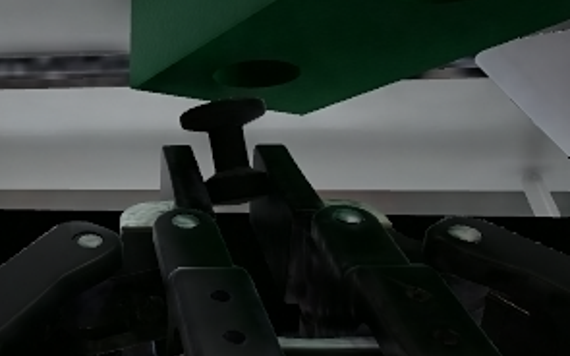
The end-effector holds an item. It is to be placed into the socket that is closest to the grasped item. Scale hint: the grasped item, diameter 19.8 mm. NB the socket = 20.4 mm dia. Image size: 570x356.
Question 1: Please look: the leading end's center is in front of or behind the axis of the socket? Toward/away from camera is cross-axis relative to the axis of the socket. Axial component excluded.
In front
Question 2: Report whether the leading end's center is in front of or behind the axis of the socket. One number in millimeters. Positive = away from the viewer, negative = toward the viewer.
-4.8
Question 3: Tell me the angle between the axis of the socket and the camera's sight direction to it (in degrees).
71
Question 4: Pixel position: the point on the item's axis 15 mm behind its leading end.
(232, 170)
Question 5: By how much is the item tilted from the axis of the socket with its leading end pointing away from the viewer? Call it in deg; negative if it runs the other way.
-5
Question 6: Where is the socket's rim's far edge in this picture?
(255, 88)
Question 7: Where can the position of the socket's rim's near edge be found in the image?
(257, 60)
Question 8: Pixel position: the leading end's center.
(221, 108)
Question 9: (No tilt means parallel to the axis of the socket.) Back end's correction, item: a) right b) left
b
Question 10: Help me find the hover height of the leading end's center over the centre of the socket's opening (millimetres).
9.3
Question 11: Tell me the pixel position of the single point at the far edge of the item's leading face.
(221, 116)
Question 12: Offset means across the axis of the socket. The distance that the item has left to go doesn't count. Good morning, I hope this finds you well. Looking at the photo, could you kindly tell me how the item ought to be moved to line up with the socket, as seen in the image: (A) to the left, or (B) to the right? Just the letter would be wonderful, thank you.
B
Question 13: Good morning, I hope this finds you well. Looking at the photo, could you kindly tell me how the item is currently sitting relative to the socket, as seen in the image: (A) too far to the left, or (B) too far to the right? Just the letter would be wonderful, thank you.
A
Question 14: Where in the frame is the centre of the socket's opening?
(256, 74)
